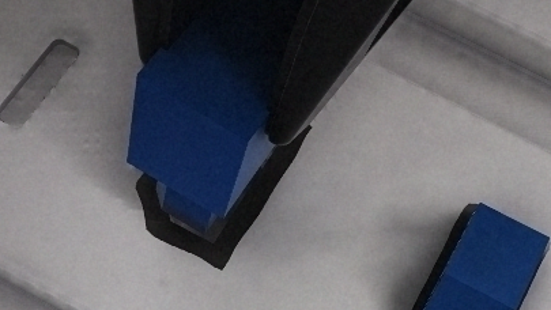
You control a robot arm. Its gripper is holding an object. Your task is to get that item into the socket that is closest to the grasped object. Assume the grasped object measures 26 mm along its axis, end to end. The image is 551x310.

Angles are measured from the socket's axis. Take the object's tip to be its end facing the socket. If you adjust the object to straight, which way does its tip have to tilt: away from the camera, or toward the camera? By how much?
Away from the camera, 2.6 degrees

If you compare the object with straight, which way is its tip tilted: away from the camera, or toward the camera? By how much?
Toward the camera, 2.6 degrees

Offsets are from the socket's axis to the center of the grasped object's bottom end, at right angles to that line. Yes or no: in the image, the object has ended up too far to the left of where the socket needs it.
Yes

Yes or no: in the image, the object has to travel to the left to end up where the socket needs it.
No

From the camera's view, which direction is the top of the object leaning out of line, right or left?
Right

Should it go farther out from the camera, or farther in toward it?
Farther out from the camera, 2.1 mm.
